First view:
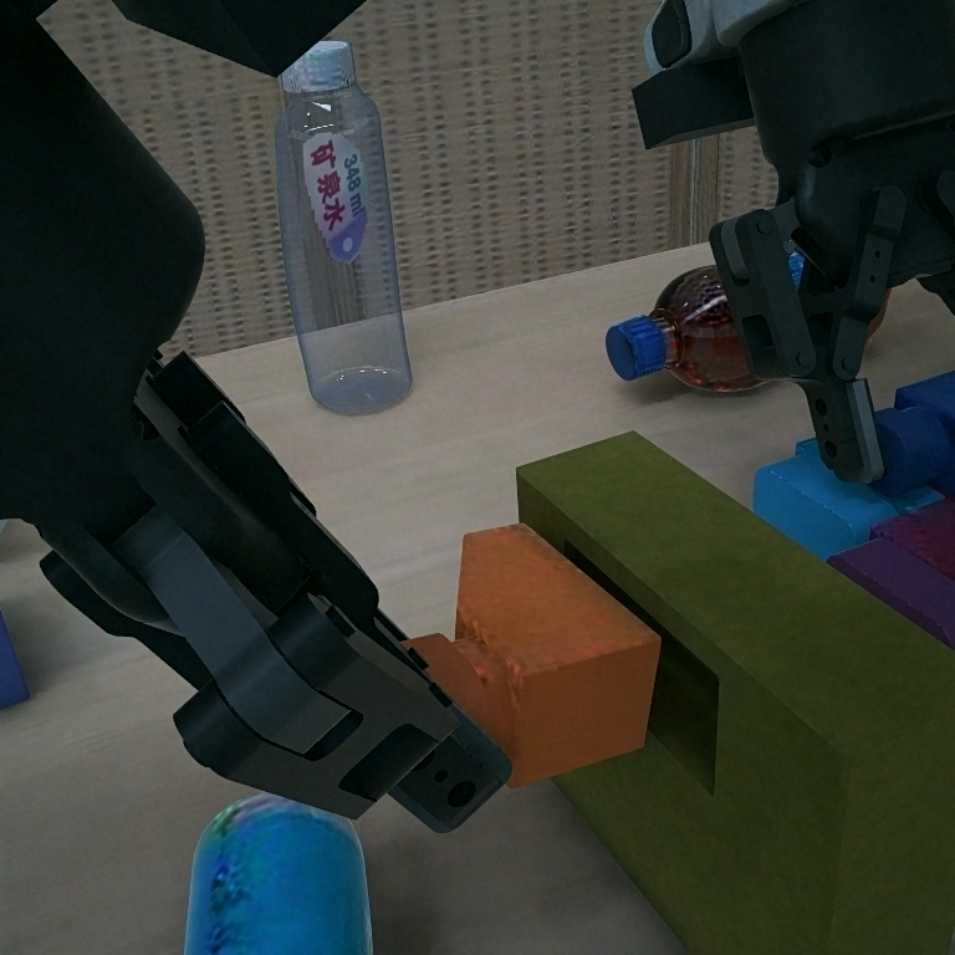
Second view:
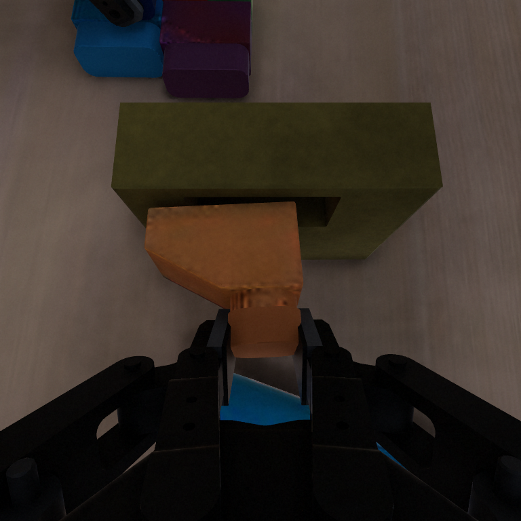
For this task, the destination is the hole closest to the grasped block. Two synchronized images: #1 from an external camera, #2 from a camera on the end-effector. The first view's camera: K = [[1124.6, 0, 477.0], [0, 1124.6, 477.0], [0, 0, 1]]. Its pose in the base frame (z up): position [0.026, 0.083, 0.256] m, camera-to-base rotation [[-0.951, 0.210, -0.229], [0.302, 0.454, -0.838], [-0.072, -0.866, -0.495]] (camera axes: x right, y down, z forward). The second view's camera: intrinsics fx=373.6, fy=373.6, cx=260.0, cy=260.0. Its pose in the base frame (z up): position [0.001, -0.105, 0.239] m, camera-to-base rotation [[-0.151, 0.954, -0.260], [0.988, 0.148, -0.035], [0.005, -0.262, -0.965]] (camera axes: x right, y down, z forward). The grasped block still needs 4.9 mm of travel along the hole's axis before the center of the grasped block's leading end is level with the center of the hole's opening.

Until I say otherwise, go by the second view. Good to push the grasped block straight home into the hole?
No. Tilt the grasped block's rear end 2 degrees left and 10 degrees away from the camera, pivoting on its leading end. Move the grasped block 16 mm right. Then push it straight in.
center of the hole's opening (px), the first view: (634, 659)
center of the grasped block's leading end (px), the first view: (581, 628)
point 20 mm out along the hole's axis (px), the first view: (563, 687)
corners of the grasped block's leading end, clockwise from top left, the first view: (524, 520), (664, 637), (645, 748), (514, 620)
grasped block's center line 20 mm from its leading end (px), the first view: (513, 645)
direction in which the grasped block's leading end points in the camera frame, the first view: [0.87, -0.15, 0.47]
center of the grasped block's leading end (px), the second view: (225, 223)
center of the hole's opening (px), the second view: (261, 213)
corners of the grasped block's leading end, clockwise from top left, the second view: (147, 206), (295, 200), (290, 236), (165, 242)
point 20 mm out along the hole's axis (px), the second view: (262, 255)
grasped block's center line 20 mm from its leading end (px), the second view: (225, 263)
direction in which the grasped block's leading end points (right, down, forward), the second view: [-0.05, -0.91, 0.42]
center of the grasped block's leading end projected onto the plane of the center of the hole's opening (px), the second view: (225, 212)
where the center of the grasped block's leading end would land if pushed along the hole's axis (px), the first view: (597, 621)
